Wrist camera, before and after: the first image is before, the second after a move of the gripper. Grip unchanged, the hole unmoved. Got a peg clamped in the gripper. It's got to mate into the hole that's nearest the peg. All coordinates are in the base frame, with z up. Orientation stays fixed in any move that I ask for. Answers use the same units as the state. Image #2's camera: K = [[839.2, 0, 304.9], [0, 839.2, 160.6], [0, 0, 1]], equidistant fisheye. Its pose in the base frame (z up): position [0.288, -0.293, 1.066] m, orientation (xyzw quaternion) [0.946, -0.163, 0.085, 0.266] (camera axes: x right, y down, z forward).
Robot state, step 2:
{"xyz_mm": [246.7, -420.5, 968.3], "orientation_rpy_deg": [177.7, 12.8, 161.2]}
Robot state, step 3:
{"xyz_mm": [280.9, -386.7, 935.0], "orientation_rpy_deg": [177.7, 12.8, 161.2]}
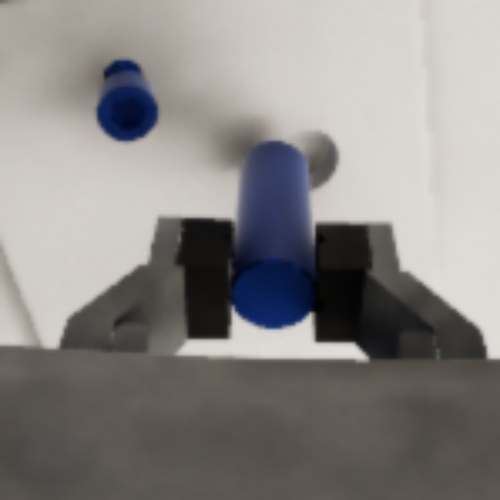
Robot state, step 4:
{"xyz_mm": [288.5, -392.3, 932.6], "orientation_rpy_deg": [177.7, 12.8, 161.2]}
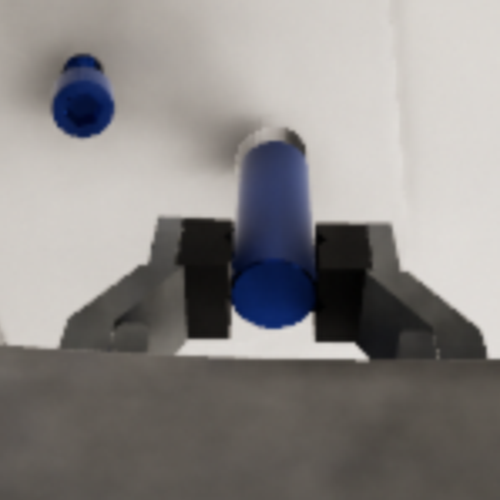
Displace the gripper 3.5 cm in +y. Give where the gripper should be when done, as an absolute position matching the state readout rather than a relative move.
[288.5, -357.3, 932.6]
